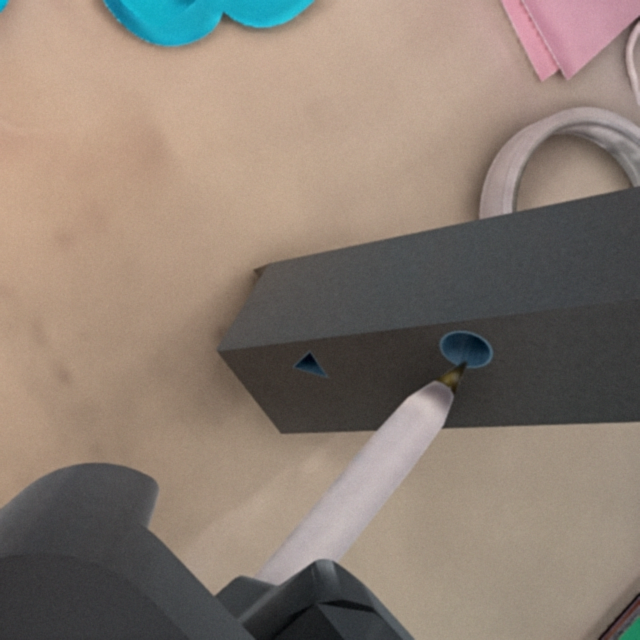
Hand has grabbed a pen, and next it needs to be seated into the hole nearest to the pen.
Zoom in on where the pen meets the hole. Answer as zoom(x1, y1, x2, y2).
zoom(380, 280, 610, 510)
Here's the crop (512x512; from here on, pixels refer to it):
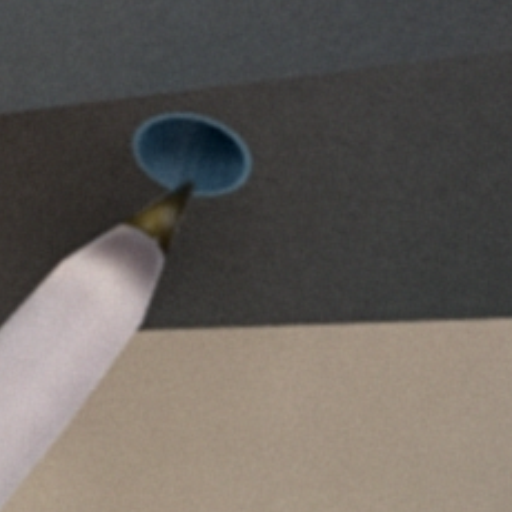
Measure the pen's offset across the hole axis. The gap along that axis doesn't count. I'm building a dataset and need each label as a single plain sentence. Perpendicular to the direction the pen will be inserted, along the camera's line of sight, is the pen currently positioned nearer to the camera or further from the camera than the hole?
It is positioned nearer to the camera.
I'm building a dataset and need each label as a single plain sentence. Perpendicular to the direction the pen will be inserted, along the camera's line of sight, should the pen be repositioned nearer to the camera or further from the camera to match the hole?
It should be repositioned further from the camera.
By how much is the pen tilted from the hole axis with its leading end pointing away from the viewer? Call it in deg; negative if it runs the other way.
-6
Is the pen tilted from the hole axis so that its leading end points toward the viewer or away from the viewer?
toward
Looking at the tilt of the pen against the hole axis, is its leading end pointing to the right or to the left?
right
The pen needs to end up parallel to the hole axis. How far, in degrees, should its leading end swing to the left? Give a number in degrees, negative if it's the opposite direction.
18
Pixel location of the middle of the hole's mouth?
(191, 155)
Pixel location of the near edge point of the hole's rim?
(202, 119)
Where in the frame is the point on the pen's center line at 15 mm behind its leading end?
(109, 281)
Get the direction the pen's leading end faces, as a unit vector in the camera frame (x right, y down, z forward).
[0.63, -0.63, 0.46]
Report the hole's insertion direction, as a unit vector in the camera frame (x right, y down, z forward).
[0.35, -0.69, 0.64]
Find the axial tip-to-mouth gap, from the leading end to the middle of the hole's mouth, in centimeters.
0.75
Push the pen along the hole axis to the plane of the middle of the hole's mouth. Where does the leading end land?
(206, 132)
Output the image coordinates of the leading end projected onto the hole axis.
(175, 206)
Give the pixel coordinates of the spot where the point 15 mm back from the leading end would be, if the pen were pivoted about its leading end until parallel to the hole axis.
(156, 294)
